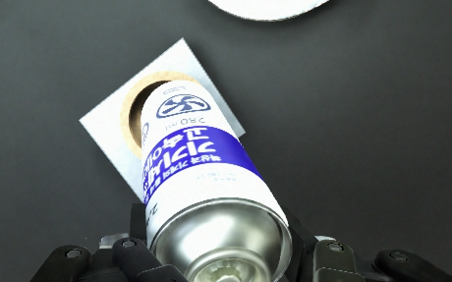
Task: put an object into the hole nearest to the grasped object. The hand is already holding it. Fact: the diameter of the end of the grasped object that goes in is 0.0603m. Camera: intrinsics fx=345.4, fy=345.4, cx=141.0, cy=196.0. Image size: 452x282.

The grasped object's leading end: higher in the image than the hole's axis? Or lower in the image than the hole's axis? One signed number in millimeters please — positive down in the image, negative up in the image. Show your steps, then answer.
Leading end at (178, 116), hole at (166, 120)
Gap along the axis ≈ 9.0 mm
Pushed straight in, it lands at (177, 116)
Its miss has a component of 4.2 px up in the image
Scale that way ≈ 1.22 px/mm
Offset = 4.2 / 1.22 = 3.4 mm
=> -3.4
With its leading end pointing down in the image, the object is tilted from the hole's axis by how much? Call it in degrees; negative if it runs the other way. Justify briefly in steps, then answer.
Leading end at (178, 116)
50 mm back along its center line: (185, 141)
If it were straight, that would be at (183, 119)
The difference has a component of 22.6 px down in the image
At about 1.49 px/mm, that's 22.6 / 1.49 = 15.2 mm
Its back end leans asin(15.2 / 50) = 18° that way, so its leading end points up in the image
=> -18
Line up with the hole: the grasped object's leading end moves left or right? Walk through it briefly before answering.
Leading end at (178, 116), hole at (166, 120)
Gap along the axis ≈ 9.0 mm
Pushed straight in, it lands at (177, 116)
Its miss has a component of 10.4 px right
Scale that way ≈ 1.2 px/mm
Offset = 10.4 / 1.2 = 8.7 mm
=> Left
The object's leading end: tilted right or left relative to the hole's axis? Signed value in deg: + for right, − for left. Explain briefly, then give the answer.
Leading end at (178, 116)
50 mm back along its center line: (185, 141)
If it were straight, that would be at (183, 119)
The difference has a component of 3.0 px right
At about 1.48 px/mm, that's 3.0 / 1.48 = 2.0 mm
Its back end leans asin(2.0 / 50) = 2° that way, so its leading end points left
=> -2
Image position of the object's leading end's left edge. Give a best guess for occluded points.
(142, 117)
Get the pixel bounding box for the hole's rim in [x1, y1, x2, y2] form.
[128, 80, 205, 158]
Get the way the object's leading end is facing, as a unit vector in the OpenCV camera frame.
[-0.01, -0.54, 0.84]
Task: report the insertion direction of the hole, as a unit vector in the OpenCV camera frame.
[0.03, -0.26, 0.97]
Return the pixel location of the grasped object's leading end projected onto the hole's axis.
(167, 121)
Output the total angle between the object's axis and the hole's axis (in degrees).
18°
